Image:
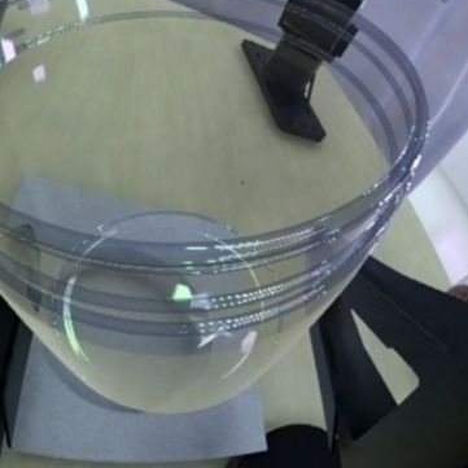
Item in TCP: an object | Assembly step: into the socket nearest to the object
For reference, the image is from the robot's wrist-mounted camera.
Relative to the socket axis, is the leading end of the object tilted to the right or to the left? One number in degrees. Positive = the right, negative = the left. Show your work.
Leading end at (167, 303)
50 mm back along its center line: (168, 223)
If it were straight, that would be at (243, 231)
The difference has a component of 70.4 px to the left
At about 3.78 px/mm, that's 70.4 / 3.78 = 18.6 mm
Its rear end leans asin(18.6 / 50) = 22° that way, so its leading end points to the right
=> 22
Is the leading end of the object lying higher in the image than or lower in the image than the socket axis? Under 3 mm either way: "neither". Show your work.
Leading end at (167, 303), socket at (129, 324)
Gap along the axis ≈ 42.6 mm
Pushed straight in, it lands at (130, 334)
Its miss has a component of 9.7 px toward the bottom of the picture
Scale that way ≈ 2.02 px/mm
Offset = 9.7 / 2.02 = 4.8 mm
=> Lower
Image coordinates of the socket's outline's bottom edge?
(121, 412)
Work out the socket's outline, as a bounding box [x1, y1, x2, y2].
[35, 246, 211, 412]
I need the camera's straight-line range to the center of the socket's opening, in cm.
17.2 cm
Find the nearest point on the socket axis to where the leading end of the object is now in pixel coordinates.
(165, 290)
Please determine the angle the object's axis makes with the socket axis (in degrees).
22°
